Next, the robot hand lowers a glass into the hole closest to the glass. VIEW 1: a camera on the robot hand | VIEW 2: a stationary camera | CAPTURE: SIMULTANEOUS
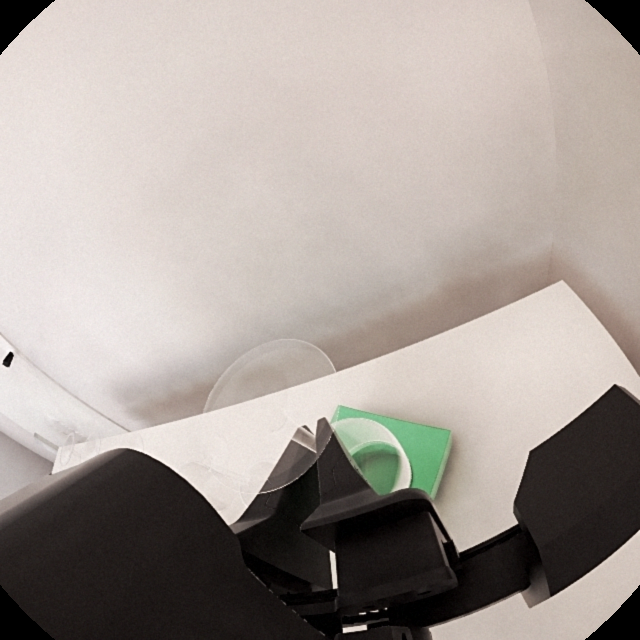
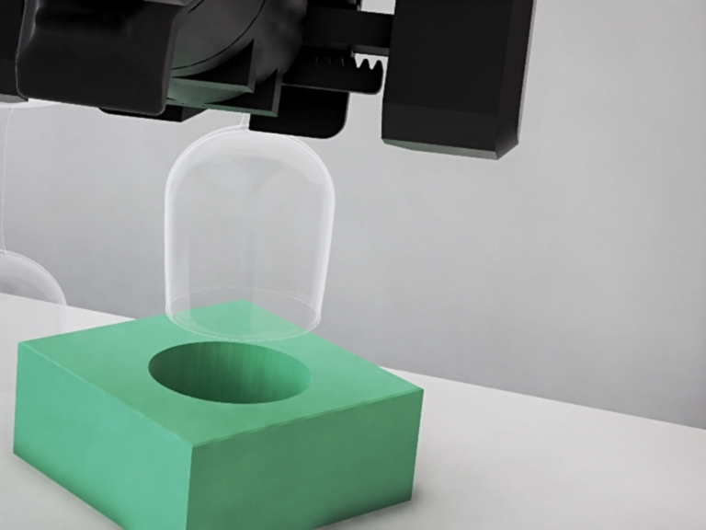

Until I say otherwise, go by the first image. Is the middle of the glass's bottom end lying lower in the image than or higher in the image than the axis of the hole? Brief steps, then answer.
Leading end at [373, 476], hole at [375, 478]
Gap along the axis ≈ 23.7 mm
Pushed straight in, it lands at [381, 481]
Its miss has a component of 3.7 px down in the image
Scale that way ≈ 1.21 px/mm
Offset = 3.7 / 1.21 = 3.1 mm
Answer: lower
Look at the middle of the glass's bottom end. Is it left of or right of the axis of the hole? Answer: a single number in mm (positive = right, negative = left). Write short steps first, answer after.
Leading end at [373, 476], hole at [375, 478]
Gap along the axis ≈ 23.7 mm
Pushed straight in, it lands at [381, 481]
Its miss has a component of 5.4 px right
Scale that way ≈ 1.26 px/mm
Offset = 5.4 / 1.26 = 4.3 mm
Answer: 4.3
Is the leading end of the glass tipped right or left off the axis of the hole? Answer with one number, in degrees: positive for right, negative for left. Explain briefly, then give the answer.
Leading end at [373, 476]
50 mm back along its center line: [349, 463]
If it were straight, that would be at [350, 462]
The difference has a component of 1.1 px left
At about 1.73 px/mm, that's 1.1 / 1.73 = 0.6 mm
Its tail end leans asin(0.6 / 50) = 1° that way, so its leading end points right
Answer: 1
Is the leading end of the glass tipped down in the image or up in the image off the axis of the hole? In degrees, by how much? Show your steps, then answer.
Leading end at [373, 476]
50 mm back along its center line: [349, 463]
If it were straight, that would be at [350, 462]
The difference has a component of 1.0 px down in the image
At about 1.69 px/mm, that's 1.0 / 1.69 = 0.6 mm
Its tail end leans asin(0.6 / 50) = 1° that way, so its leading end points up in the image
Answer: up, 1°
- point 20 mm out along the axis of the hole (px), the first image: [368, 474]
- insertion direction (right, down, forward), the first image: [0.41, 0.62, 0.66]
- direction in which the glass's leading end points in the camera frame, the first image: [0.43, 0.61, 0.67]
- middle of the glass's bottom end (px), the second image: [243, 314]
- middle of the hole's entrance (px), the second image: [230, 371]
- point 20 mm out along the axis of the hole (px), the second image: [234, 318]
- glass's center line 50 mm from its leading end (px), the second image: [252, 177]
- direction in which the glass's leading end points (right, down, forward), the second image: [-0.08, 0.94, 0.32]
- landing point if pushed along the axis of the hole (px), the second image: [237, 376]
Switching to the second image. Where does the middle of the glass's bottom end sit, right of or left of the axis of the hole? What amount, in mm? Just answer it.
right, 2.7 mm
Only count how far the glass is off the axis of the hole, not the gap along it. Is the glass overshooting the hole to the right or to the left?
right
